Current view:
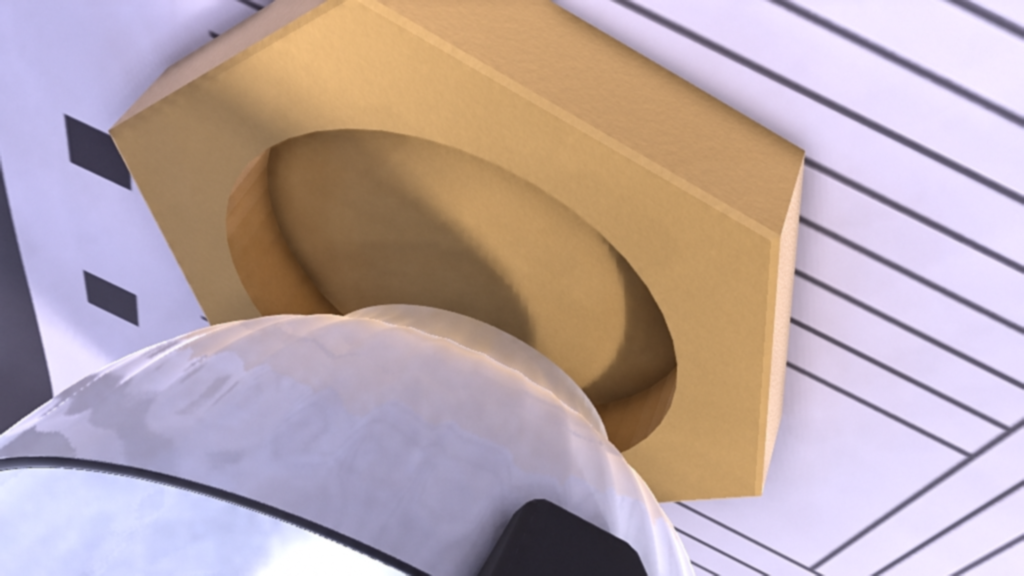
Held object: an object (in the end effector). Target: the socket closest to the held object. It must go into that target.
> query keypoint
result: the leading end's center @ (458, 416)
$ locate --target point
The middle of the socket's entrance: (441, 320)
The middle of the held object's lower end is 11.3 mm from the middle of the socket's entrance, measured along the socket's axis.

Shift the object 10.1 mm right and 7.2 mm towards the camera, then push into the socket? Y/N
No. That move goes the wrong way. Tilt the object's rear end 3 degrees away from the camera, pivoting on its leading end. Shift the object 10.1 mm left and 7.2 mm towards the camera. Then push it straight in.

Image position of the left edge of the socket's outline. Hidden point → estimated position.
(226, 210)

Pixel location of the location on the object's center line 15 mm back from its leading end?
(424, 486)

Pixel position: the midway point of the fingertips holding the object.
(550, 543)

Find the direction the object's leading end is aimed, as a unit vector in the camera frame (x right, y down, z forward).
[0.33, -0.69, 0.65]

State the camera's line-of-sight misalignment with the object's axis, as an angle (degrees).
57

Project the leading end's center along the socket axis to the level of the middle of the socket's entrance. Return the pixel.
(482, 366)

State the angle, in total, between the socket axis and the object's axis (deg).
3
